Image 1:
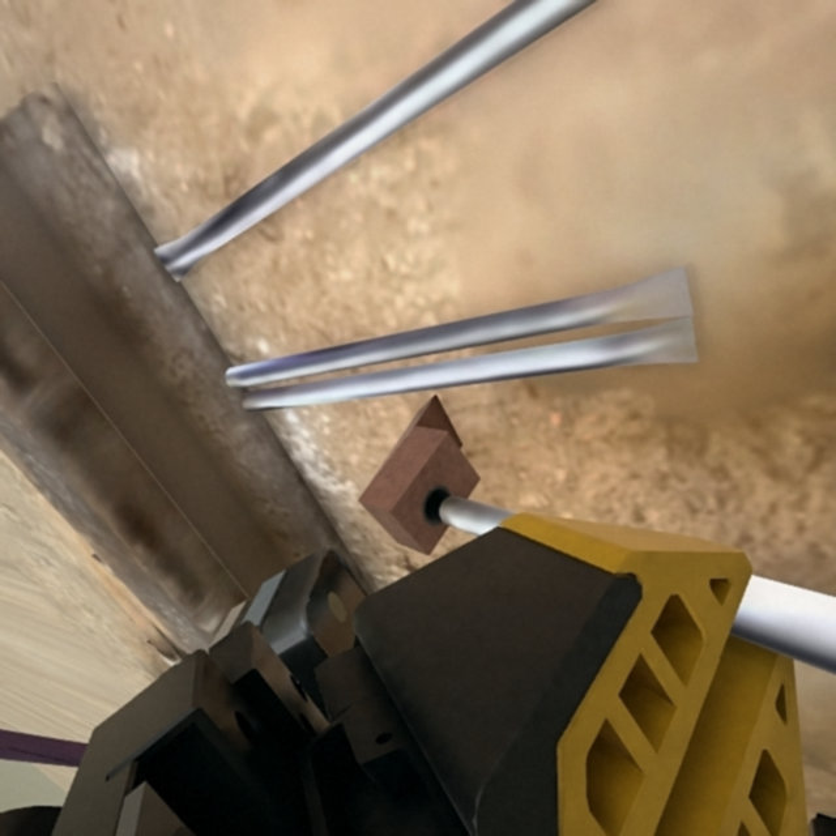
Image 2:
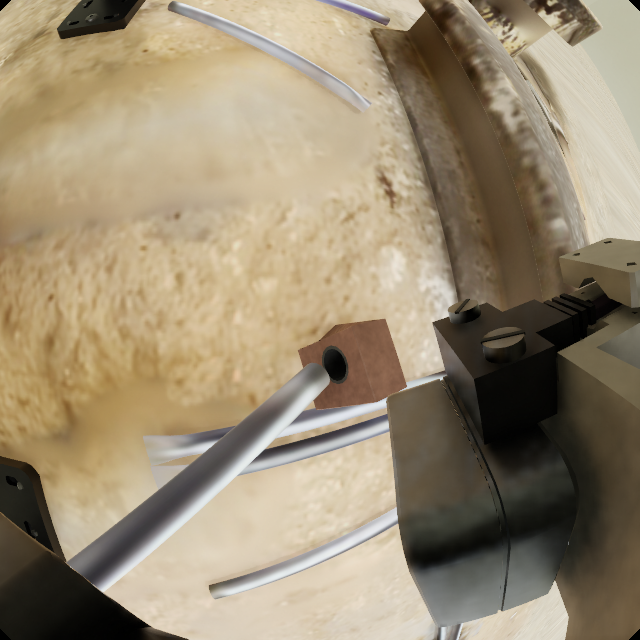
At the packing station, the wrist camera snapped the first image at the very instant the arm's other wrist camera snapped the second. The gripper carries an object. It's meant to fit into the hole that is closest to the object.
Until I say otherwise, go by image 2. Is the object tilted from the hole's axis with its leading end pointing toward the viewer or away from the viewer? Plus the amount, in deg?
Away, 9°
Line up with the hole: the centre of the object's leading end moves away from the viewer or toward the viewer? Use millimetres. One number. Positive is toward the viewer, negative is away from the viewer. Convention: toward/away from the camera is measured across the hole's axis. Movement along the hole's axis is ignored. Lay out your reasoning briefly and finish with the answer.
Image 2: leading end at [317, 375], hole at [334, 364]
Image 1: leading end at [452, 510], hole at [437, 505]
Let g be the gap along the axis, d the offset away from image 2's camera, and s the offset downward in image 2
s ≈ 1.9 mm
In image 2 it looks 7.6 mm out along the axis: 0.78 g + 0.63 d - 0.01 s = 7.6
In image 1 it looks 0.2 mm across the axis (down is positive): -0.91 d - 0.41 s = 0.2
Solving: g = 10.6 mm, d = -1.1 mm
=> -1.1
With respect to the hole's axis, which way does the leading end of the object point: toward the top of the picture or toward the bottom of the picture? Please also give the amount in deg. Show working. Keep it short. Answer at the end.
Leading end at [317, 375]
50 mm back along its center line: [224, 461]
If it were straight, that would be at [191, 412]
The difference has a component of 54.0 px toward the bottom of the picture
At about 3.31 px/mm, that's 54.0 / 3.31 = 16.3 mm
Its tail end leans asin(16.3 / 50) = 19° that way, so its leading end points toward the top of the picture
=> Up, 19°
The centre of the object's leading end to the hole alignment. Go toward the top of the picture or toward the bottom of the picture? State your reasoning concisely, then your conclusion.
Leading end at [317, 375], hole at [334, 364]
Gap along the axis ≈ 10.6 mm
Pushed straight in, it lands at [337, 368]
Its miss has a component of 4.5 px toward the bottom of the picture
Scale that way ≈ 2.44 px/mm
Offset = 4.5 / 2.44 = 1.8 mm
=> Up
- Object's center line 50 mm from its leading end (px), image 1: [523, 533]
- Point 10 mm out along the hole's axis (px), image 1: [455, 511]
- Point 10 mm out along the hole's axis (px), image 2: [315, 370]
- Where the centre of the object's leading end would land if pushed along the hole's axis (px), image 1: [434, 504]
